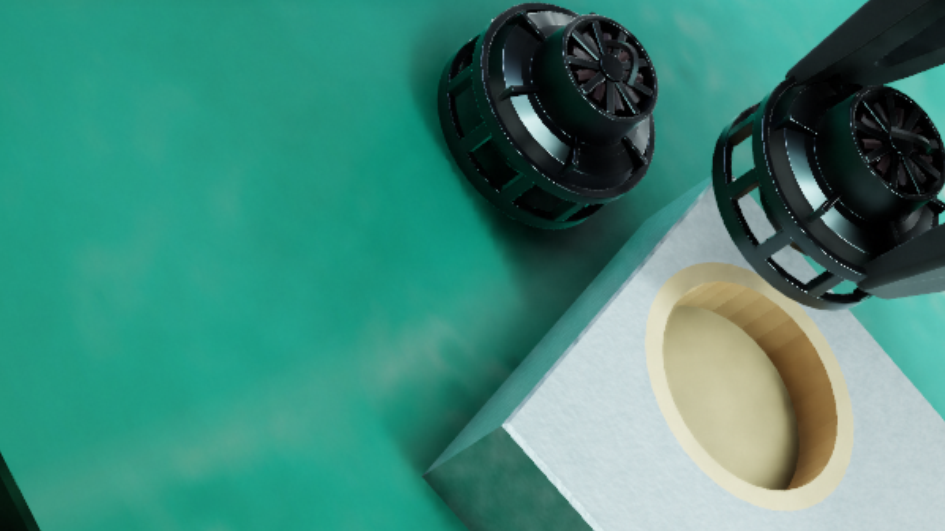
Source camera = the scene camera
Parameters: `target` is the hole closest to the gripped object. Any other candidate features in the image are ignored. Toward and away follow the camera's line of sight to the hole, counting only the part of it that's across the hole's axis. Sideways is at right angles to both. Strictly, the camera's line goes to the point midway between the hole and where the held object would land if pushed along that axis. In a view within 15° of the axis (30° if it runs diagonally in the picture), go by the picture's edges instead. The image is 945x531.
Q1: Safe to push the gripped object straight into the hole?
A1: No. Move the gripped object 21.2 mm down in the image and 11.5 mm toward the camera. Then guide it straight in.

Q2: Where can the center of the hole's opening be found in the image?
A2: (751, 384)

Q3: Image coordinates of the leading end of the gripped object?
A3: (799, 209)

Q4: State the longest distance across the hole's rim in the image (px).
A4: 226

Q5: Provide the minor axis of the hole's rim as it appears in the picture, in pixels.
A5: 149

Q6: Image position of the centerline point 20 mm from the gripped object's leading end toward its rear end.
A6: (875, 157)

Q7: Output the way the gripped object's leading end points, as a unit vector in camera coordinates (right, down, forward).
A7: [-0.57, 0.41, 0.71]

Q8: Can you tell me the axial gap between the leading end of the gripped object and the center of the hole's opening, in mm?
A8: 20.6

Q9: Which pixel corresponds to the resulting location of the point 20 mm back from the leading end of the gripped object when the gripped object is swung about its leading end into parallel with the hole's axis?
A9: (877, 158)

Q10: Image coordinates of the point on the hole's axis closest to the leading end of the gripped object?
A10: (829, 337)
